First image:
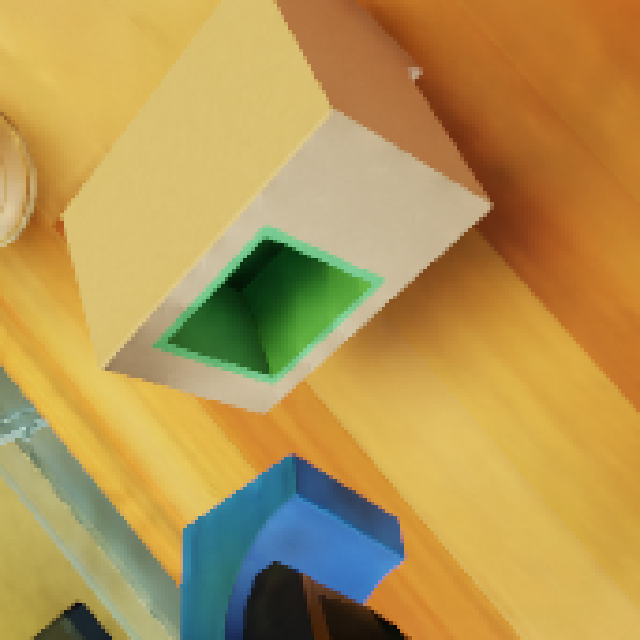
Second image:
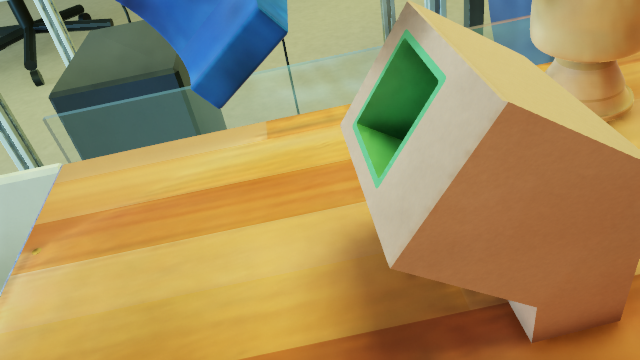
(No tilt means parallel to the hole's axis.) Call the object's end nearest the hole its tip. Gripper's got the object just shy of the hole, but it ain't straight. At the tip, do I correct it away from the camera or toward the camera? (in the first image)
Toward
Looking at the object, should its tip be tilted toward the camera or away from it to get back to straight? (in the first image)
toward
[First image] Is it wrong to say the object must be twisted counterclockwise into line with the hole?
No
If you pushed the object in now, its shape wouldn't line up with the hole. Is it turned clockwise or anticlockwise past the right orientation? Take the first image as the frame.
It's turned clockwise past it.
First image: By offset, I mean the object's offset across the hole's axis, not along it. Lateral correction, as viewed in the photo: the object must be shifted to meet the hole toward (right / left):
Right
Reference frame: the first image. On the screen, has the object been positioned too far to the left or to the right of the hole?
It has been positioned too far to the left.
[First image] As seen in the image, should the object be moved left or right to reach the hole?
Right
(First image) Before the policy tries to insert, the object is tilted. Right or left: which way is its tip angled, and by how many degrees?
Right, 11.3 degrees
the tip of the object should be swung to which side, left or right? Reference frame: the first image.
left
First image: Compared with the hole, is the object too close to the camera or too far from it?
Too far
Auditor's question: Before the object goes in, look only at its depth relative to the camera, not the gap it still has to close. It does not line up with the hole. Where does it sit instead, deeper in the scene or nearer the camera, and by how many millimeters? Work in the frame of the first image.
Deeper in the scene, 14.7 mm
